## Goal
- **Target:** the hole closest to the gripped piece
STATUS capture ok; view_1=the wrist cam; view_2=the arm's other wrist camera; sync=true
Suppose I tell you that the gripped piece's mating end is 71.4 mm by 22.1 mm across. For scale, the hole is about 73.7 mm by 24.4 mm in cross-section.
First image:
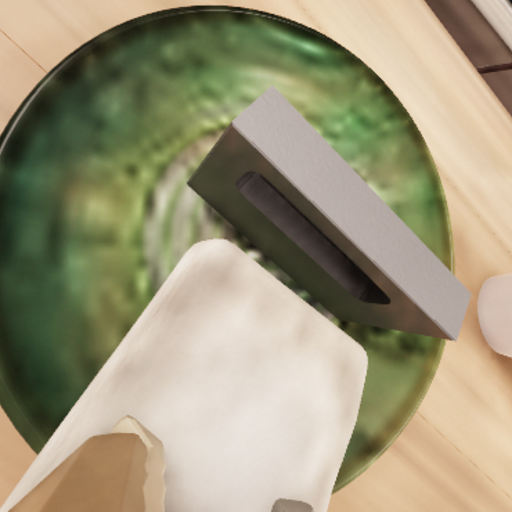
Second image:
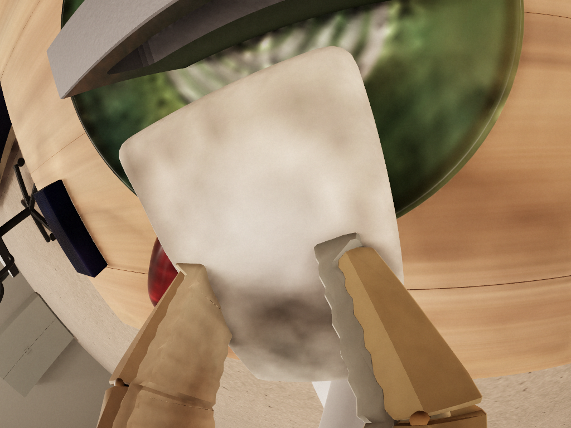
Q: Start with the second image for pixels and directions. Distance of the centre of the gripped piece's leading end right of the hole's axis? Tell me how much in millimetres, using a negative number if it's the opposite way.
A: -2.3
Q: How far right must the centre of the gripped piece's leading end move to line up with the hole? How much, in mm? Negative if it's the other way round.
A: +2.3
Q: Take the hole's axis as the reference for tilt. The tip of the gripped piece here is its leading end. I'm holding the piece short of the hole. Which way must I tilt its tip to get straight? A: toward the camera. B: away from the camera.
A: A
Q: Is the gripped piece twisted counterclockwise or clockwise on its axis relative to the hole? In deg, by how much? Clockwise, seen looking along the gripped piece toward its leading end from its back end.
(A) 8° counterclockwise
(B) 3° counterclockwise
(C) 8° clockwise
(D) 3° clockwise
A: C
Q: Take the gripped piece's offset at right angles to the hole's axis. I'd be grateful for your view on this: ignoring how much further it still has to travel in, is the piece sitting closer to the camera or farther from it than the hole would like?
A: closer
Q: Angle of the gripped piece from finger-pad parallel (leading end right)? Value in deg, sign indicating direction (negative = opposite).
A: -2
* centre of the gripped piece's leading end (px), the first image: [292, 298]
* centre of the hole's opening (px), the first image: [313, 244]
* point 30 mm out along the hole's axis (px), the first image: [266, 315]
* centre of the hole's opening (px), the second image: [202, 23]
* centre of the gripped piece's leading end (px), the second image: [216, 92]
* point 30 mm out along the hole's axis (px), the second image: [233, 116]
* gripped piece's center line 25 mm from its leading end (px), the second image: [249, 177]
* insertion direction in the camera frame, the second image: [-0.28, -0.85, -0.44]
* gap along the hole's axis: 21.8 mm
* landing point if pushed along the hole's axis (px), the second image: [192, 19]
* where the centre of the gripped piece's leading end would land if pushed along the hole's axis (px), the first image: [326, 245]
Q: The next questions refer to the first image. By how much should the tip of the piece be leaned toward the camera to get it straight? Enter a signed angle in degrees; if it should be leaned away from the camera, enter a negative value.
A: 2°
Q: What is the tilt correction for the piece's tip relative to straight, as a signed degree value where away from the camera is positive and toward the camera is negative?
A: -2°
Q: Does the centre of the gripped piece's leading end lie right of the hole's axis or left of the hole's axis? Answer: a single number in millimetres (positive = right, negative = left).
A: +4.1
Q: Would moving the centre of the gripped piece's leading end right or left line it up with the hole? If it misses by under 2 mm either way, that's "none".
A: left
